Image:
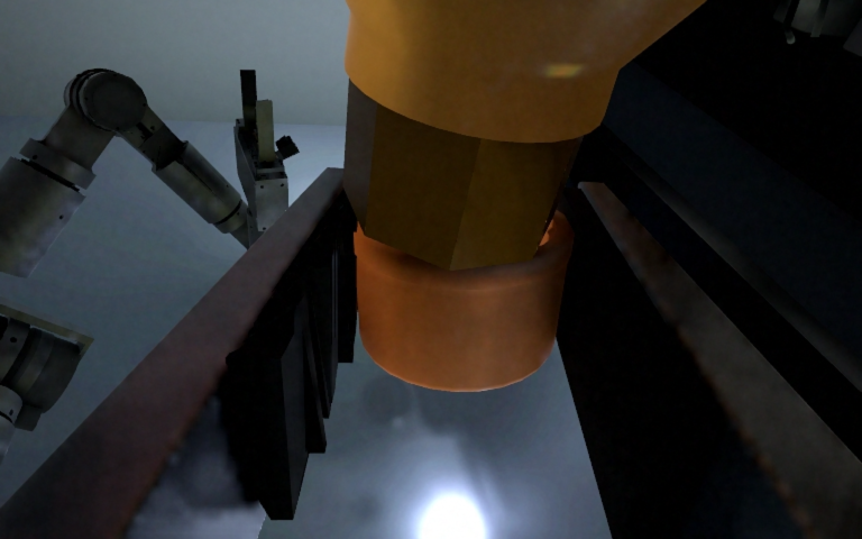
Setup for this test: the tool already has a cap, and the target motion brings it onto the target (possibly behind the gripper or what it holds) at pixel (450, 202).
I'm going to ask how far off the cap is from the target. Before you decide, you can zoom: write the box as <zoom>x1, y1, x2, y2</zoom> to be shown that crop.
<zoom>180, 10, 600, 430</zoom>
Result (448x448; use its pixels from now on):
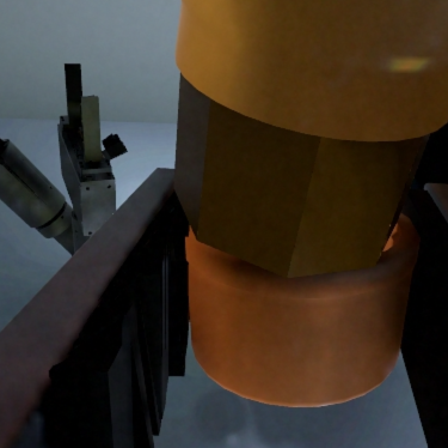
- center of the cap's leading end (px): (300, 223)
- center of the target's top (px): (288, 205)
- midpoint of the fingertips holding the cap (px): (298, 240)
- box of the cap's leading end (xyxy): [181, 190, 419, 272]
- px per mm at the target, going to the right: 8.8
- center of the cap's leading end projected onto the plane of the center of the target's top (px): (311, 177)
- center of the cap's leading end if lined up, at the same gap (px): (277, 253)

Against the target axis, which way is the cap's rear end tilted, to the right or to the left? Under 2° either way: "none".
right

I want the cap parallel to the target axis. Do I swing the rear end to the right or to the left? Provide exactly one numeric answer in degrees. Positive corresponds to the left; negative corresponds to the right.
10.5

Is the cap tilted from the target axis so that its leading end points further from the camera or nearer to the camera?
further

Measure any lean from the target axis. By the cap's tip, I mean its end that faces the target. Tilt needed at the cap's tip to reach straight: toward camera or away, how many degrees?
Toward, 14.4°

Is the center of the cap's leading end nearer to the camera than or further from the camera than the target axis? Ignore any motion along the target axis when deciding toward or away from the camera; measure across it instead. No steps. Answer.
further
